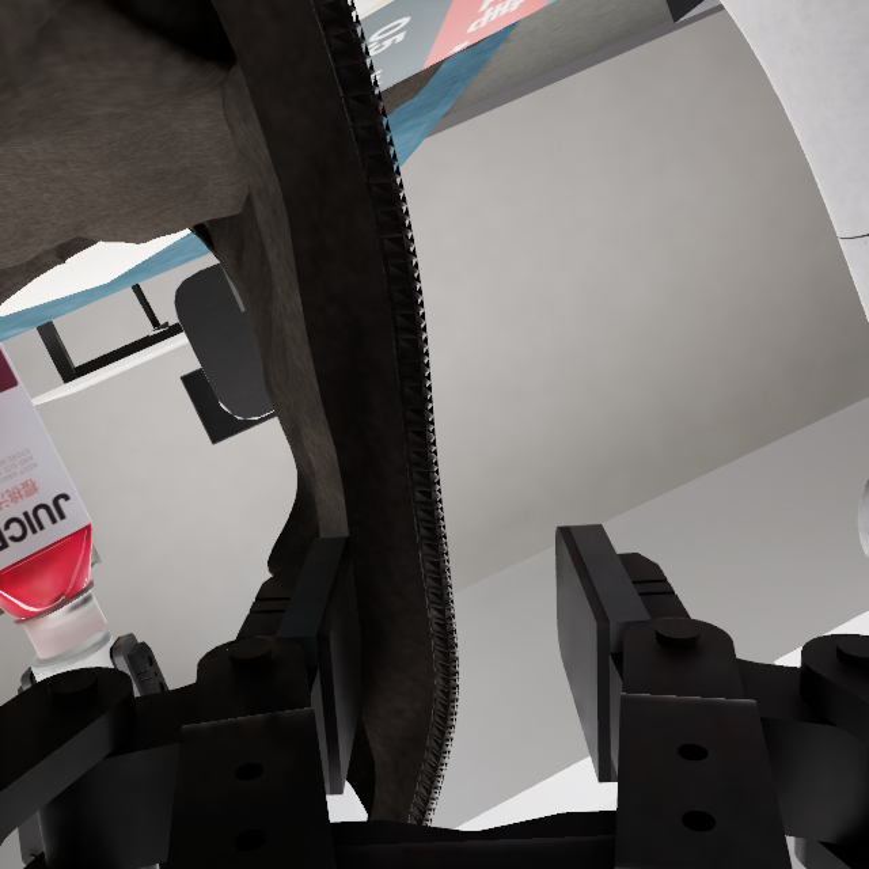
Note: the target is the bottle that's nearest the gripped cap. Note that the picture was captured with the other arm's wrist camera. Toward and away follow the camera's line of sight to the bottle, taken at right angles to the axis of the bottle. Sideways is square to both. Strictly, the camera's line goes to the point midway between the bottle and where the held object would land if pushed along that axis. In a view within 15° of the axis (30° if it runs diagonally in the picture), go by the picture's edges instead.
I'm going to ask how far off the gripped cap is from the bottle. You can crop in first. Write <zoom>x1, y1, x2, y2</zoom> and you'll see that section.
<zoom>0, 570, 140, 710</zoom>
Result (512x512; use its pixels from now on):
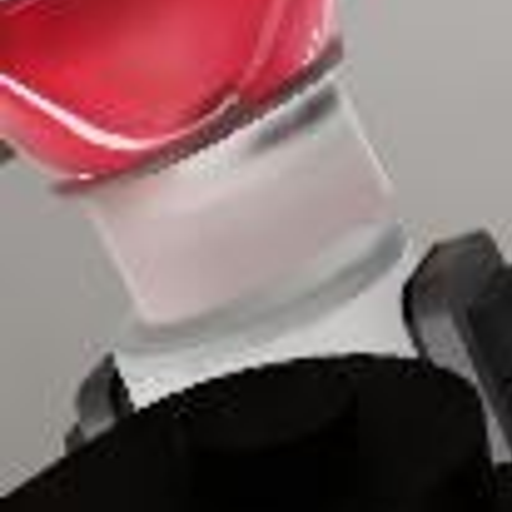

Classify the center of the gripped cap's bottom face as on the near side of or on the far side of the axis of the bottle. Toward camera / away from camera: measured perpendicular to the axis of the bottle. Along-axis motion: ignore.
far side

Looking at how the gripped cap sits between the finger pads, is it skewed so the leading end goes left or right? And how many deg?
0°

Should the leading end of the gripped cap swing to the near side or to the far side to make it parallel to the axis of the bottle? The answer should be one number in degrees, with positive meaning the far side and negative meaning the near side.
5

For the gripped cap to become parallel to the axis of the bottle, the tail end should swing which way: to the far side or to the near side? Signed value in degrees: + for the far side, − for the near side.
-5

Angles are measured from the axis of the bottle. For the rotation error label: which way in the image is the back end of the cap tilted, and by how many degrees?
Left, 4°

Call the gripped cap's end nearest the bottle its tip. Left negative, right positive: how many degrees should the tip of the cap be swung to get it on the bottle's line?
-4°
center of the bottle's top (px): [270, 254]
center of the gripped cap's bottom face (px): [255, 276]
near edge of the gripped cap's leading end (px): [273, 313]
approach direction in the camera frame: [-0.40, -0.90, -0.16]
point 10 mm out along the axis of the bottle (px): [304, 319]
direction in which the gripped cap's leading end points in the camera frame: [-0.31, -0.93, -0.21]
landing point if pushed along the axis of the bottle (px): [235, 238]
